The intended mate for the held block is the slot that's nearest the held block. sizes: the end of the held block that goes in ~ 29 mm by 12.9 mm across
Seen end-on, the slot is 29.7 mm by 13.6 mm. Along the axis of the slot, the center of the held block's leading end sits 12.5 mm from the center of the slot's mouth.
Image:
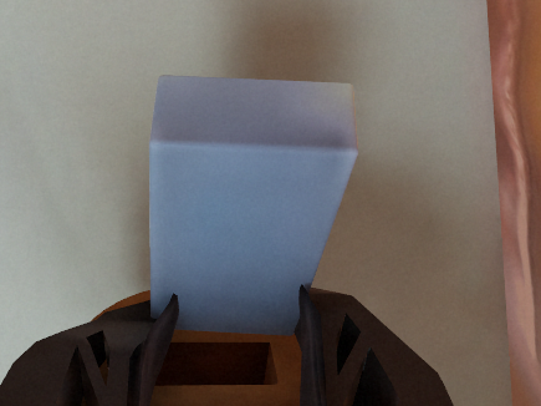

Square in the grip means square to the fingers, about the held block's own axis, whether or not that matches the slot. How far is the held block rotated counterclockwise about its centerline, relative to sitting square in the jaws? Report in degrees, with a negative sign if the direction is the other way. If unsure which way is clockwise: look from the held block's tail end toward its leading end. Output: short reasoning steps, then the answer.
Across its leading end, its midline runs from (152,304) to (294,313)
Square in the fingers, that would run from (152,304) to (294,313)
So it's rolled about 0°
So: 0

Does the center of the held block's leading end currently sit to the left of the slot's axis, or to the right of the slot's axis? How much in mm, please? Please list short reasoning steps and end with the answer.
Leading end at (223,308), slot at (205,363)
Gap along the axis ≈ 12.5 mm
Pushed straight in, it lands at (218,355)
Its miss has a component of 12.9 px right
Scale that way ≈ 4.75 px/mm
Offset = 12.9 / 4.75 = 2.7 mm
So: Right, 2.7 mm

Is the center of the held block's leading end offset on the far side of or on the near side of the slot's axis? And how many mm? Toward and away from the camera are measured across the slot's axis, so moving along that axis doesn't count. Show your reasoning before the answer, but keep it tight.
Leading end at (223,308), slot at (205,363)
Gap along the axis ≈ 12.5 mm
Pushed straight in, it lands at (218,355)
Its miss has a component of 9.0 px to the far side
Scale that way ≈ 3.13 px/mm
Offset = 9.0 / 3.13 = 2.9 mm
So: Far side, 2.9 mm

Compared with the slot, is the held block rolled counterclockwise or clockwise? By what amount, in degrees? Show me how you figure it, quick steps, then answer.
Across its leading end, its midline runs from (152,304) to (294,313)
Matched to the slot, that would run from (152,310) to (293,307)
So it's rolled about 6° clockwise
So: Clockwise, 6°

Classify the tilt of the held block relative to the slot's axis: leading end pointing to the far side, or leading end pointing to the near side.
Far side

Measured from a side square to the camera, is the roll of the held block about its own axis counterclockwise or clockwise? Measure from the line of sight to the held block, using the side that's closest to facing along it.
Counterclockwise
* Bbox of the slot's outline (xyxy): [134, 342, 280, 385]
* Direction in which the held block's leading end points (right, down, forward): [0.01, 0.55, 0.84]
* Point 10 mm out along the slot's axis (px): (208,325)
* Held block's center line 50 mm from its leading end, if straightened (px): (246,71)
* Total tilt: 23°
